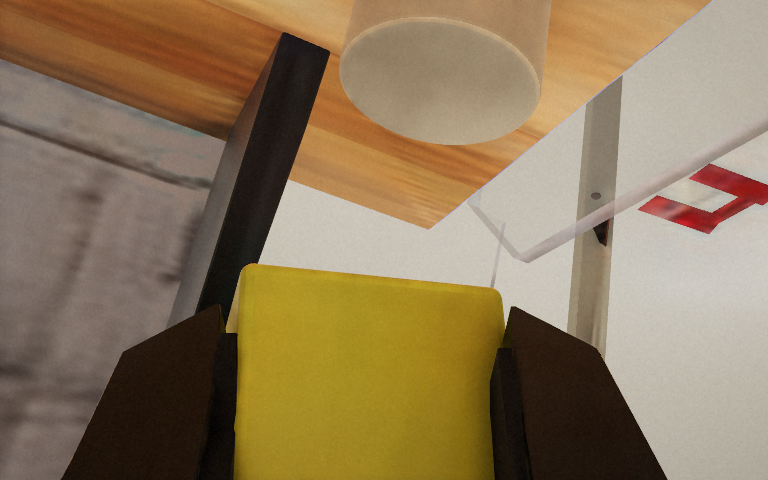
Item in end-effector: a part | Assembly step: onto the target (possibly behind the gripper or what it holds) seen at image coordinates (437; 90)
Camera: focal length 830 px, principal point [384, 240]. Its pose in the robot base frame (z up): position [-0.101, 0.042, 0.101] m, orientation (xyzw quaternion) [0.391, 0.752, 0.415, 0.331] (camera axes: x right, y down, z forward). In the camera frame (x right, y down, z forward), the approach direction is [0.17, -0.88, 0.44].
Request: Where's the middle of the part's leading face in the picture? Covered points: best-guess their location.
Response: [346, 327]
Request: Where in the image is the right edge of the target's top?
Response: [538, 109]
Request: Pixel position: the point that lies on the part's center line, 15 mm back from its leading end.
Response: [348, 448]
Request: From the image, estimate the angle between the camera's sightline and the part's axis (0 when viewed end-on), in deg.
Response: 65.5°
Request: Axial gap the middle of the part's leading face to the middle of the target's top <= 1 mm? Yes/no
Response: no
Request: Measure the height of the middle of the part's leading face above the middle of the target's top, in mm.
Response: 37.0 mm
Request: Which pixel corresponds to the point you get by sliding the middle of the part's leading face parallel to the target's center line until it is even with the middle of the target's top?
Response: [397, 84]
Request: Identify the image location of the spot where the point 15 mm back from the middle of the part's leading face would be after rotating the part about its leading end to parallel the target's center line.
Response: [321, 449]
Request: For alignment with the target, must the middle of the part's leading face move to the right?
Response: yes
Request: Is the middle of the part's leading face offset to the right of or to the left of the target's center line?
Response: left
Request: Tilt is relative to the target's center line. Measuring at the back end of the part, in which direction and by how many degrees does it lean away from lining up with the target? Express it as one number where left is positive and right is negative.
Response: -11.4°
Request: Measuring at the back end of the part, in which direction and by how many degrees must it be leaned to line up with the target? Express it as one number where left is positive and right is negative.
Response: +11.4°
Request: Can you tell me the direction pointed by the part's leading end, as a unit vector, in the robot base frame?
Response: [0.16, -0.14, -0.98]
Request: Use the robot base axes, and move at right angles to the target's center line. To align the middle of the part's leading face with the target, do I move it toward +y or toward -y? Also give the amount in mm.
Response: +y, 5.1 mm
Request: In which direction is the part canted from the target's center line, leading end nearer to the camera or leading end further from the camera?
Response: further
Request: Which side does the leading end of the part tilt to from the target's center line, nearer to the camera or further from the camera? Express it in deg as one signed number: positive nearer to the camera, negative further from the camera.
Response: -5.2
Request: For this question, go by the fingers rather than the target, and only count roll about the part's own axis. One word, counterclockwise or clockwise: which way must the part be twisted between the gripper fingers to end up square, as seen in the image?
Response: counterclockwise
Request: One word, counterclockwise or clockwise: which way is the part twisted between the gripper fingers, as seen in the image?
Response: clockwise
